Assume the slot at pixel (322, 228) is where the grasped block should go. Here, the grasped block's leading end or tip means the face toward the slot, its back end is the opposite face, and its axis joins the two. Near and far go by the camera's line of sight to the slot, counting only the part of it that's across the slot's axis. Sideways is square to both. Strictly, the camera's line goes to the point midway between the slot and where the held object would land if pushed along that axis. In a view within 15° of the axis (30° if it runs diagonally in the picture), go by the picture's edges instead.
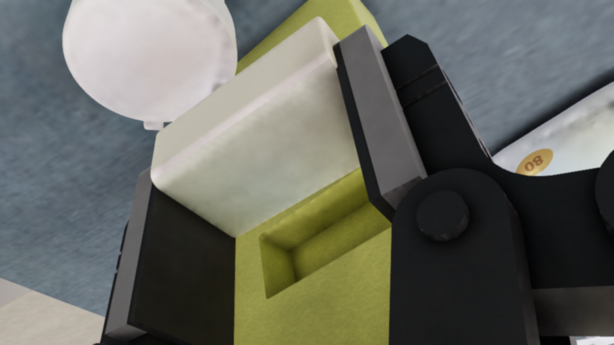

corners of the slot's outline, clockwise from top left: [258, 235], [380, 154], [404, 218], [266, 300]
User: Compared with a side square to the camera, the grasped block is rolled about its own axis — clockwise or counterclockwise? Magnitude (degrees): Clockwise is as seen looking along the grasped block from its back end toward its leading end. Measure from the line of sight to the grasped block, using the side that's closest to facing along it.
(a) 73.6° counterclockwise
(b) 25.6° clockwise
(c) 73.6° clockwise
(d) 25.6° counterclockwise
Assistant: b
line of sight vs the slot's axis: 45.3°
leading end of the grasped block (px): [310, 171]
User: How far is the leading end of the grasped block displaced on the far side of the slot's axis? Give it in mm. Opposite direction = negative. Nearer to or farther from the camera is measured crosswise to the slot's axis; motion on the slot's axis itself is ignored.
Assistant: -16.9
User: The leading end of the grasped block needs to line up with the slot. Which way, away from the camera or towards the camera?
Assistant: away
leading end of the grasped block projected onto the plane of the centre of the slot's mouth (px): [383, 221]
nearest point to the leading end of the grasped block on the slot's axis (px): [248, 184]
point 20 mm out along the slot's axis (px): [273, 199]
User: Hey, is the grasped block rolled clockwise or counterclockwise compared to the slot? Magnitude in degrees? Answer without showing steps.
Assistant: clockwise, 0.7°
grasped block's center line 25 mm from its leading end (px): [230, 98]
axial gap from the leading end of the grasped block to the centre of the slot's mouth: 29.0 mm
